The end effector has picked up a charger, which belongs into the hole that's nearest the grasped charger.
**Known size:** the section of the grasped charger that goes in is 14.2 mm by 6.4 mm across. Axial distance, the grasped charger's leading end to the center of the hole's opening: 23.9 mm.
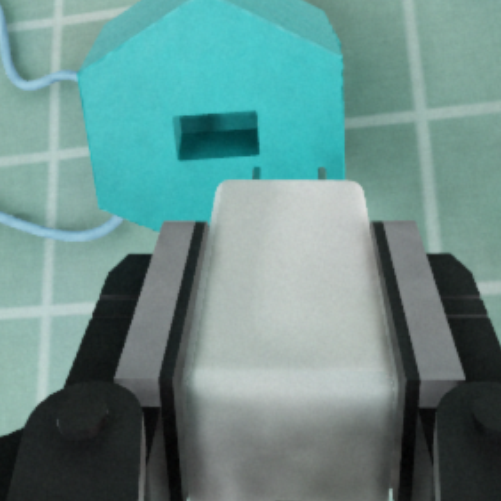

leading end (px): x=289, y=180
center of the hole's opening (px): x=216, y=136
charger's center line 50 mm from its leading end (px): x=289, y=353
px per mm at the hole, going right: 4.4
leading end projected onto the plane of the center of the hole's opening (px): x=281, y=130
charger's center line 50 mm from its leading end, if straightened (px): x=314, y=351
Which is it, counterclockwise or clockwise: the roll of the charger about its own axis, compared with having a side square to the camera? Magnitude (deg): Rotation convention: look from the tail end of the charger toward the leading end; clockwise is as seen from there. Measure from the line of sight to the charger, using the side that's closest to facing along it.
clockwise, 1 degree
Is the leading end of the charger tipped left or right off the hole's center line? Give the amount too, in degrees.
right, 4 degrees
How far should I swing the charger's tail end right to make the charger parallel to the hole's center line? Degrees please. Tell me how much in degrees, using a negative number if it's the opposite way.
4
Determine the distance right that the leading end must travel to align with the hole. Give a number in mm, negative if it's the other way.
-14.8
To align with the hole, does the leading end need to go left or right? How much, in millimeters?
left, 14.8 mm
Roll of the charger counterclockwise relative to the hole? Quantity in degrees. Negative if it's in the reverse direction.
-3
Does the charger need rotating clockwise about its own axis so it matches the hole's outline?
no
